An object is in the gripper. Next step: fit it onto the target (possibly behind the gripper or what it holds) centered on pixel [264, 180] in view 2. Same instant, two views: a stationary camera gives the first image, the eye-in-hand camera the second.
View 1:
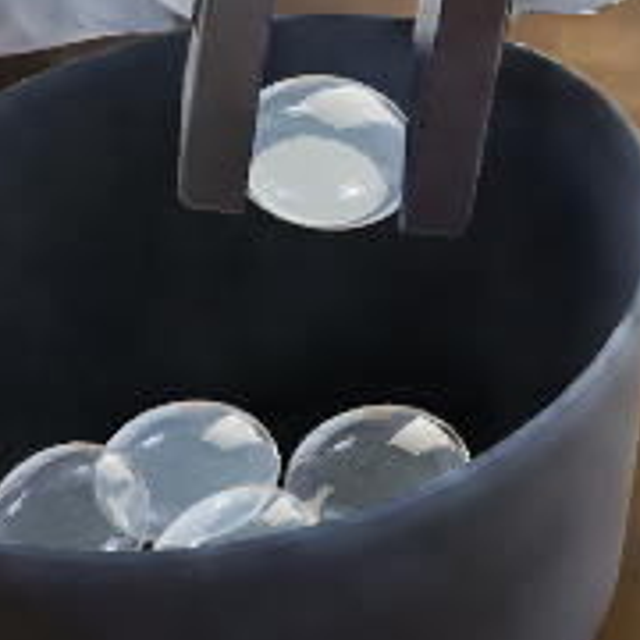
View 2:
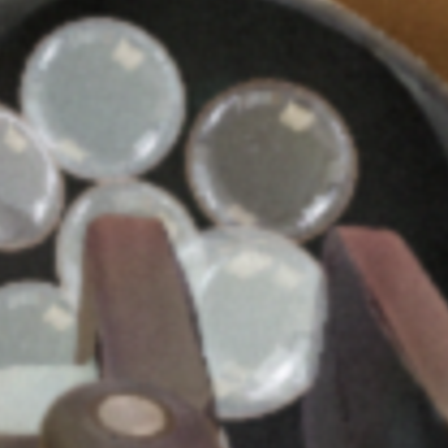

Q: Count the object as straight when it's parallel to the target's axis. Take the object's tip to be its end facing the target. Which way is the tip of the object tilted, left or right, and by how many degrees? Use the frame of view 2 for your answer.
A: Left, 17 degrees
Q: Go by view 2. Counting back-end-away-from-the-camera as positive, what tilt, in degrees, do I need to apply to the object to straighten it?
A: -3 degrees
